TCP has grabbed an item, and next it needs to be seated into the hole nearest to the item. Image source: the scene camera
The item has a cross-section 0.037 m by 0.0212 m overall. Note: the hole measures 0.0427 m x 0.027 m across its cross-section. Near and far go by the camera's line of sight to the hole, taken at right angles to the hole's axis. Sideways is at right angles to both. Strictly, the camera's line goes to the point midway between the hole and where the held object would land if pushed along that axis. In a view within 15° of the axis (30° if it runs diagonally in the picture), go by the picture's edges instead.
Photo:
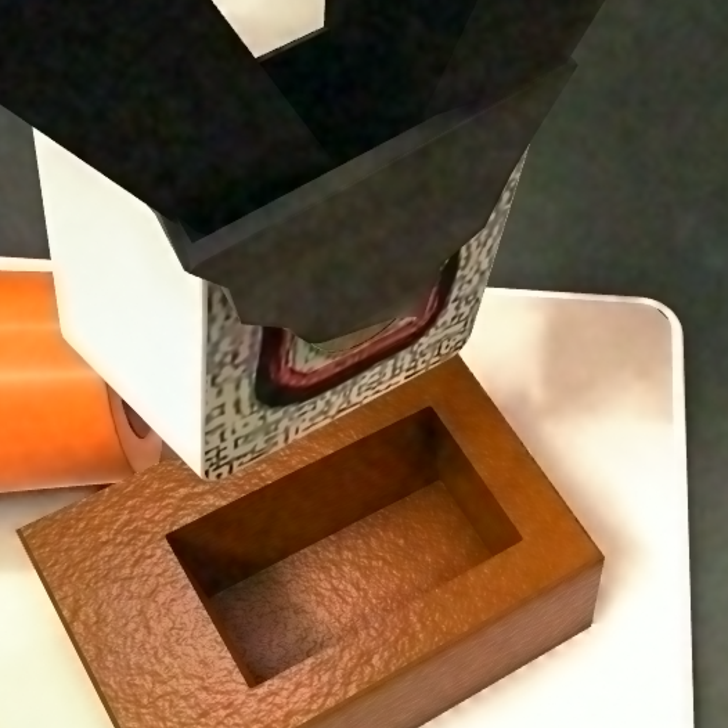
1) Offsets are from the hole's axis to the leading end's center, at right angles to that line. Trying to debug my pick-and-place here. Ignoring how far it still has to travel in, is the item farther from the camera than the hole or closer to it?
Farther

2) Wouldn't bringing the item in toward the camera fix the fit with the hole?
Yes

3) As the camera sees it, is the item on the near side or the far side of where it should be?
the far side

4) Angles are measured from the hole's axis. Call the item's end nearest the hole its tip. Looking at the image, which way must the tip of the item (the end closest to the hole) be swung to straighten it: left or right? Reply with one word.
right

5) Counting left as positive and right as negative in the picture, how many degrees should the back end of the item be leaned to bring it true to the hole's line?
17°

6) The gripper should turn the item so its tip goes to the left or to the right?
So the tip goes to the right.

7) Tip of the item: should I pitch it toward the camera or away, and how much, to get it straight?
Away, 3°

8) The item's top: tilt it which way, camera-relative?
Toward the camera.

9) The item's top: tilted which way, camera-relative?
Away from the camera.

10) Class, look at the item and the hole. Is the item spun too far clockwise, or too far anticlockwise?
anticlockwise

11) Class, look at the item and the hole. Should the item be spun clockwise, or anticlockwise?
clockwise

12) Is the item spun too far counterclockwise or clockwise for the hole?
Counterclockwise
